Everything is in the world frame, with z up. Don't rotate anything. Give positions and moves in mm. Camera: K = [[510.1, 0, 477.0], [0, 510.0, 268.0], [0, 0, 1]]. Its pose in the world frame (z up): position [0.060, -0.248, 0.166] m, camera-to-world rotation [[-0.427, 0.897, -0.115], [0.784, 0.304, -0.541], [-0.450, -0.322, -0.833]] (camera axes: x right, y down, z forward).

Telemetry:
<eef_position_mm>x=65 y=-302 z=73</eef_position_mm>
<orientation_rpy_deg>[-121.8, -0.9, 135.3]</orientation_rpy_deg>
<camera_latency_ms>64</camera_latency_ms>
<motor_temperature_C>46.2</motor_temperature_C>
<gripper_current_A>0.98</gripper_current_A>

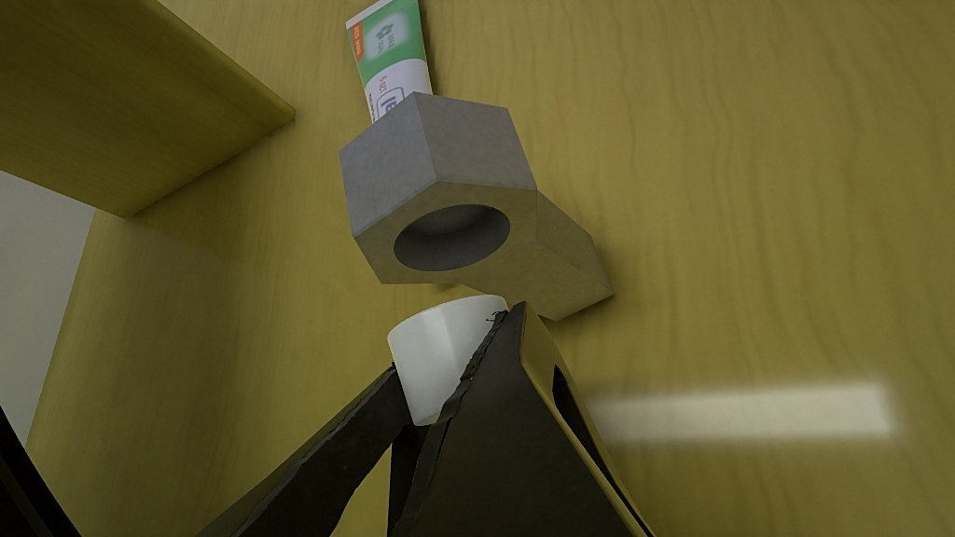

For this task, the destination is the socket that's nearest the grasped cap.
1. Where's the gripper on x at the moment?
65 mm
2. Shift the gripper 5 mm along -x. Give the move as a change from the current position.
x=-5 y=0 z=0
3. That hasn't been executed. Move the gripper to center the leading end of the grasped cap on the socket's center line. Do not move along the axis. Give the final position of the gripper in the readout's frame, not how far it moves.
x=62 y=-299 z=70
